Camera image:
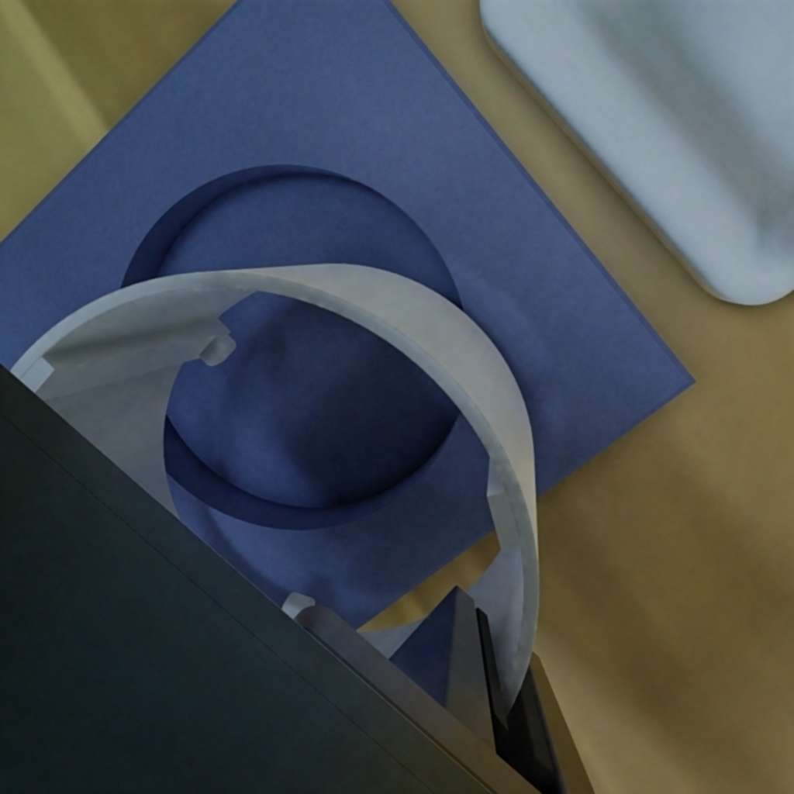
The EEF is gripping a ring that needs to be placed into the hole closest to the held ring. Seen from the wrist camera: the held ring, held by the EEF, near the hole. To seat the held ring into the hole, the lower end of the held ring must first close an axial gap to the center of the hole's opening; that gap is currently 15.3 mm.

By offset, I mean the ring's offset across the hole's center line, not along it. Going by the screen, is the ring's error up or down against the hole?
The error is down on the screen.
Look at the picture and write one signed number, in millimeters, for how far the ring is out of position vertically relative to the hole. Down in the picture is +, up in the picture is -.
+20.4 mm
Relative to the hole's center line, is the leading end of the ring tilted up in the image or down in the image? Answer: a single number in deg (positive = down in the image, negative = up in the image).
0
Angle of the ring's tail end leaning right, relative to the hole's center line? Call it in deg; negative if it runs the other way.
0
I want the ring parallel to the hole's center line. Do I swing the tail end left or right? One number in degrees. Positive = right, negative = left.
0
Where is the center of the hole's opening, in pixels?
[284, 354]
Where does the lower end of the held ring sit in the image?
[337, 460]
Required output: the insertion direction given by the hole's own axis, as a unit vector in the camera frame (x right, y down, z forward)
[0.15, -0.17, 0.97]
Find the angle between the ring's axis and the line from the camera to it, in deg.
20 deg
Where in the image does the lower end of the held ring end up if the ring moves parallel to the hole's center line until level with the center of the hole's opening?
[352, 443]
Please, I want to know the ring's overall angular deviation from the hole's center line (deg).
1 deg
